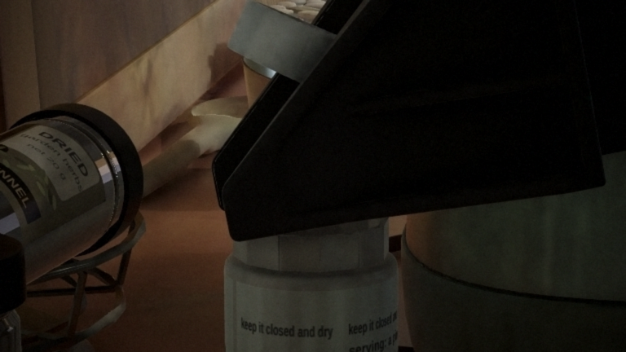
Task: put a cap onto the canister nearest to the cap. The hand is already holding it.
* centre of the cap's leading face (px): (312, 83)
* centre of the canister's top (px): (311, 219)
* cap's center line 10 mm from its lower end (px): (329, 42)
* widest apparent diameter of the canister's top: 154 px
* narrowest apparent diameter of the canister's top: 34 px
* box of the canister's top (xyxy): [234, 202, 388, 237]
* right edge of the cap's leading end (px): (397, 121)
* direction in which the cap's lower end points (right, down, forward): [-0.40, 0.91, 0.07]
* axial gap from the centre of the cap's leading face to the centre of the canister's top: 33.1 mm
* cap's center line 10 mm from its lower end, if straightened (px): (311, 39)
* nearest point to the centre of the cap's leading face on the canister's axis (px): (310, 77)
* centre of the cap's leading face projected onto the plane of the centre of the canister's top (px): (312, 228)
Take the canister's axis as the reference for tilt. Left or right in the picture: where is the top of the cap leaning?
Right
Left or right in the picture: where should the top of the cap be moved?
Left
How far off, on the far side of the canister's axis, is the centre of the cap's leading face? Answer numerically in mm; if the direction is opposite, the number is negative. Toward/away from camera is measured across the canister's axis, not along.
-9.3
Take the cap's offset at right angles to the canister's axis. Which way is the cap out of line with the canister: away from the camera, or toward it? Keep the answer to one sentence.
It is out of line toward the camera.
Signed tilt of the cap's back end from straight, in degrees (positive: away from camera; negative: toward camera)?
+7°
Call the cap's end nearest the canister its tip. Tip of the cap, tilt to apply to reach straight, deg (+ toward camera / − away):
-7°
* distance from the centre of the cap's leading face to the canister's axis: 9.3 mm
